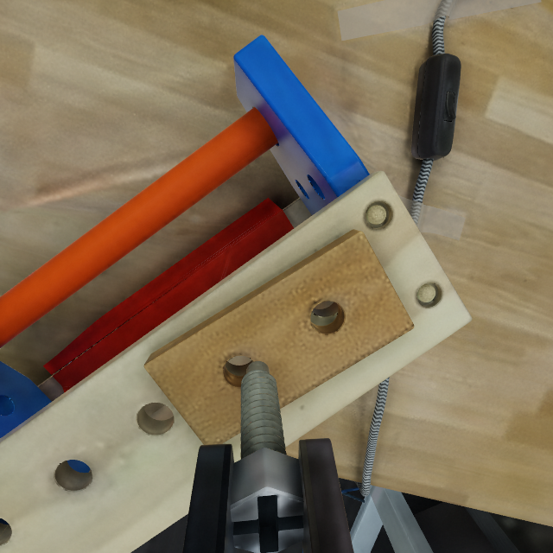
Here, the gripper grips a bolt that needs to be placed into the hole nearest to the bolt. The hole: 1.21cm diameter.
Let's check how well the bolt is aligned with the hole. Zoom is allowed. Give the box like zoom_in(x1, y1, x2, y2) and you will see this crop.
zoom_in(180, 290, 360, 470)
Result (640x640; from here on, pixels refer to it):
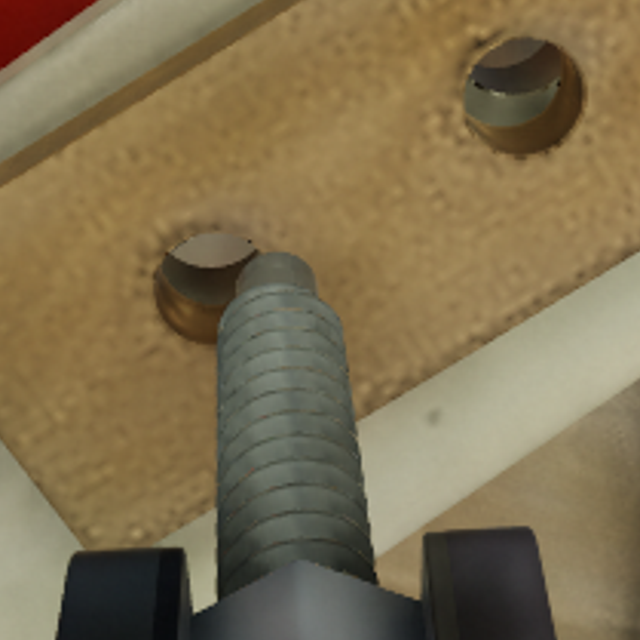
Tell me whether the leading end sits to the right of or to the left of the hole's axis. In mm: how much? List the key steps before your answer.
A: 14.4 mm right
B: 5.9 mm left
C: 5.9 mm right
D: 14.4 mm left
Leading end at (276, 282), hole at (214, 291)
Gap along the axis ≈ 10.7 mm
Pushed straight in, it lands at (272, 234)
Its miss has a component of 59.2 px to the right
Scale that way ≈ 10.01 px/mm
Offset = 59.2 / 10.01 = 5.9 mm
So: C
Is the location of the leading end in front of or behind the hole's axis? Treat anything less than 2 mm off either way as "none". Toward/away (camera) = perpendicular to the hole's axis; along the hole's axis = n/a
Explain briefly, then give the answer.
Leading end at (276, 282), hole at (214, 291)
Gap along the axis ≈ 10.7 mm
Pushed straight in, it lands at (272, 234)
Its miss has a component of 54.3 px toward the viewer
Scale that way ≈ 9.32 px/mm
Offset = 54.3 / 9.32 = 5.8 mm
So: In front
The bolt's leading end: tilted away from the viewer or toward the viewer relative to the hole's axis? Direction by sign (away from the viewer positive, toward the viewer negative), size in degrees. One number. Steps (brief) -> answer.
If it were straight, the bolt would be seen about 26° from end-on
It's seen about 36° from end-on
Its rear end leans 36 - 26 = 10° away from the viewer, so its leading end points toward the viewer
So: -10
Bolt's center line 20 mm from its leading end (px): (286, 437)
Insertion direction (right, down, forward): [-0.09, -0.20, 0.98]
